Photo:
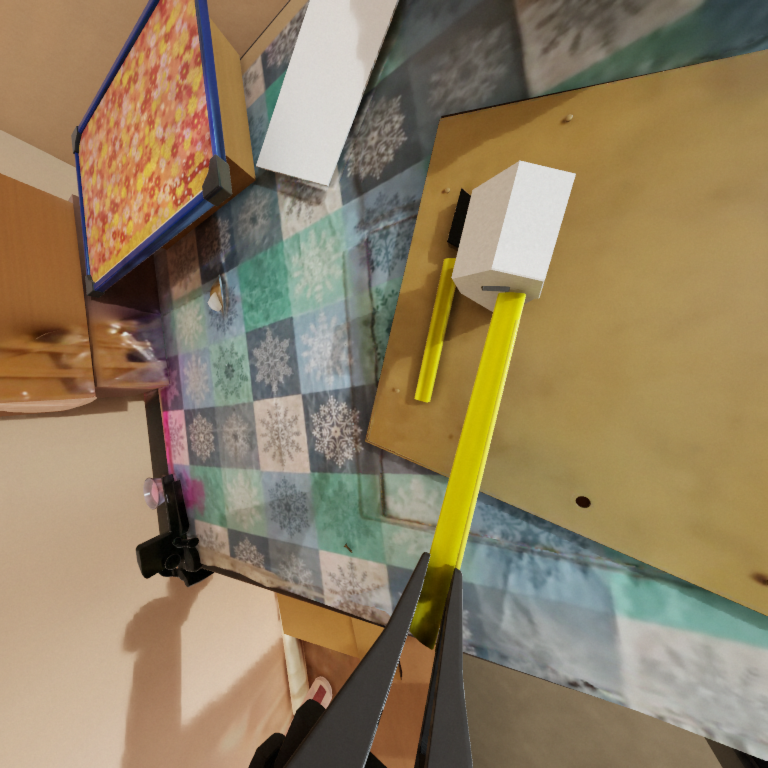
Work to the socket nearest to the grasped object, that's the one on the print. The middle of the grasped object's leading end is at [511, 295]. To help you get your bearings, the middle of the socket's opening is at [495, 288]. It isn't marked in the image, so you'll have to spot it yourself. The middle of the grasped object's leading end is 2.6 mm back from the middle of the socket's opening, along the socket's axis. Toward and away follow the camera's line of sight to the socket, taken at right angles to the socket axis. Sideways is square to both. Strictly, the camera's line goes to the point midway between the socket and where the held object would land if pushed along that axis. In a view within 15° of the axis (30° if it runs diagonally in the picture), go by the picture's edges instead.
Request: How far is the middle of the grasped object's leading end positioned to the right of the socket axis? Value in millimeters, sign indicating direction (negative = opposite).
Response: 8.5

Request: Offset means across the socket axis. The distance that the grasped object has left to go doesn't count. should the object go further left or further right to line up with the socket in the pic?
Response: further left

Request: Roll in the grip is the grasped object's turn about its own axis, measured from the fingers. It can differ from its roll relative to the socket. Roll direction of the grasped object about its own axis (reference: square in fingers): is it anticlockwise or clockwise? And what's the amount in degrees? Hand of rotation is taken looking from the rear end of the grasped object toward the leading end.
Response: anticlockwise, 7°

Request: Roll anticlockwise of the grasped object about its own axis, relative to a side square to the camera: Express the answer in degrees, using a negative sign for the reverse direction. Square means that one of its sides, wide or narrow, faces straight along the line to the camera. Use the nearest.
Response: 5

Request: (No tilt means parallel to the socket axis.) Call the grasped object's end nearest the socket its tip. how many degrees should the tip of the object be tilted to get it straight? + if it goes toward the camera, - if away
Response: +10°

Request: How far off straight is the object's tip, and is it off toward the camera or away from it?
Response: 10°, away from the camera

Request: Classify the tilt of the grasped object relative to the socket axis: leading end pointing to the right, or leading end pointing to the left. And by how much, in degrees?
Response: left, 1°
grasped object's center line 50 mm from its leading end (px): [487, 387]
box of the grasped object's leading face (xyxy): [498, 291, 525, 299]
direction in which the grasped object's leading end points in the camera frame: [0.26, -0.96, 0.03]
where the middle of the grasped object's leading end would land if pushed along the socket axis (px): [512, 290]
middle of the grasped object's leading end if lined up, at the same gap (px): [494, 293]
